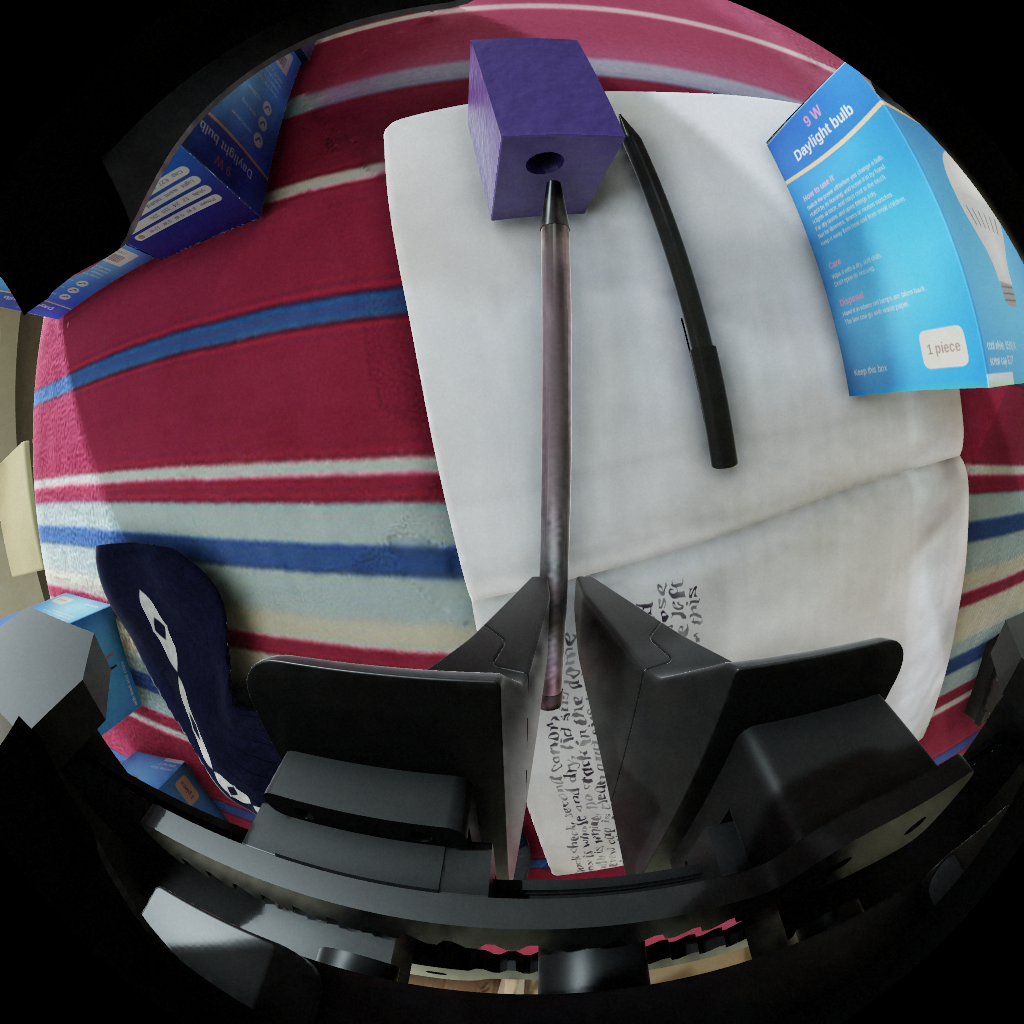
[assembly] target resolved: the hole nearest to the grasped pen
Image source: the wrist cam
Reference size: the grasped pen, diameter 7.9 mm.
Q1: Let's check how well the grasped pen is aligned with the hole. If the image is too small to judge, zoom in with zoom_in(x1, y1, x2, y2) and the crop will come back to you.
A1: zoom_in(480, 110, 650, 280)
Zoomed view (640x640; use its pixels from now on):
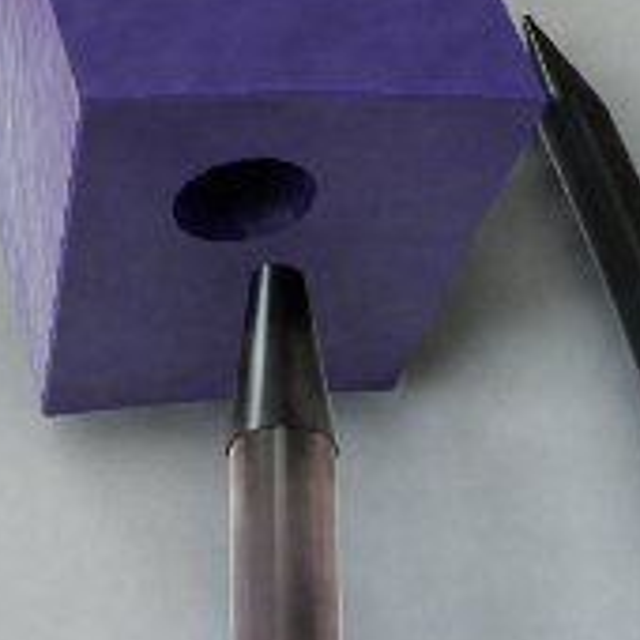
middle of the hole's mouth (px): x=244, y=201
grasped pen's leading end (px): x=276, y=268
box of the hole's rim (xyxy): [171, 158, 317, 242]
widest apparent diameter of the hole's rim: 148 px
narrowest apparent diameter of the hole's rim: 81 px
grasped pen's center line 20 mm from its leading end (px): x=283, y=486
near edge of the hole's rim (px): x=231, y=161
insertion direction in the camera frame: [-0.19, -0.97, -0.15]
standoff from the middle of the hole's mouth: 3.0 mm
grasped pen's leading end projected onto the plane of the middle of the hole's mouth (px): x=267, y=239
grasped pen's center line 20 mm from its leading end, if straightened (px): x=340, y=484
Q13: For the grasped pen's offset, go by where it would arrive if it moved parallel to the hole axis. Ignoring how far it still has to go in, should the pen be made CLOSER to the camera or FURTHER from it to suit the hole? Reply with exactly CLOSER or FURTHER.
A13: CLOSER
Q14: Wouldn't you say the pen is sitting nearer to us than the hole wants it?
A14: No
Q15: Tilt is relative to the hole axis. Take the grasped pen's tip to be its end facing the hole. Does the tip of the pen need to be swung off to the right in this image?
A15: No.
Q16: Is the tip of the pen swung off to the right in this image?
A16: Yes.
